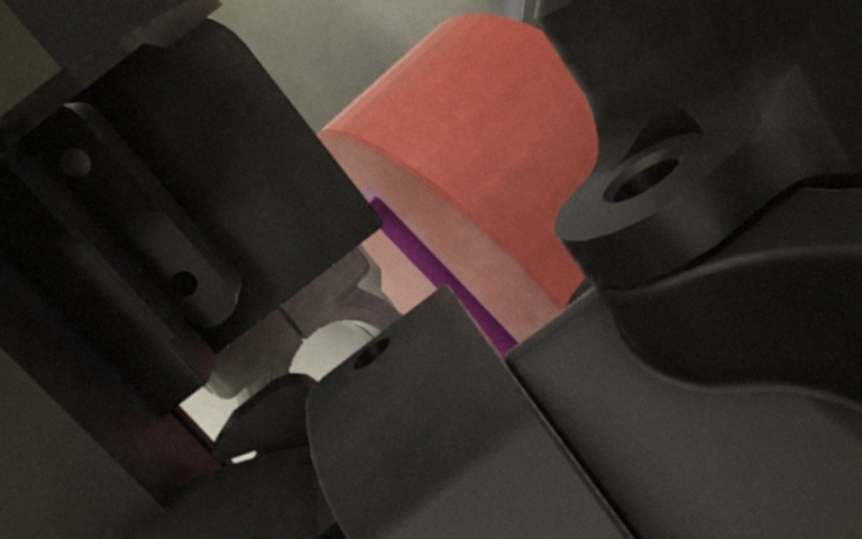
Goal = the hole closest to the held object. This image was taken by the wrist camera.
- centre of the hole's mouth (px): (459, 296)
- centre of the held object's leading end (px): (403, 315)
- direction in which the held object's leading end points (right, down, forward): [0.66, -0.64, 0.39]
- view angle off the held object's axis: 71°
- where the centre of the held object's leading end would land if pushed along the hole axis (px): (436, 281)

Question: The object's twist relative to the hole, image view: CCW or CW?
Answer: CW

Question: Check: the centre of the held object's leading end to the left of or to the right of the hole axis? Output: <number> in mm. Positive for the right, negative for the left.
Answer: -6

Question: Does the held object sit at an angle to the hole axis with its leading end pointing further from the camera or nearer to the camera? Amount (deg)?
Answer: 10° further

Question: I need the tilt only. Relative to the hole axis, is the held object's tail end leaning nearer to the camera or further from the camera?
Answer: nearer

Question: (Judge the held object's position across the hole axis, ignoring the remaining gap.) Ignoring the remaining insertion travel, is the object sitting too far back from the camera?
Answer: Yes.

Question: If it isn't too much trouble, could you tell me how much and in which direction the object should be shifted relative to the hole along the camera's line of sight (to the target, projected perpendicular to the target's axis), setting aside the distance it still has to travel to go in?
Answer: 4 mm toward the camera
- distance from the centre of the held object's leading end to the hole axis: 7 mm
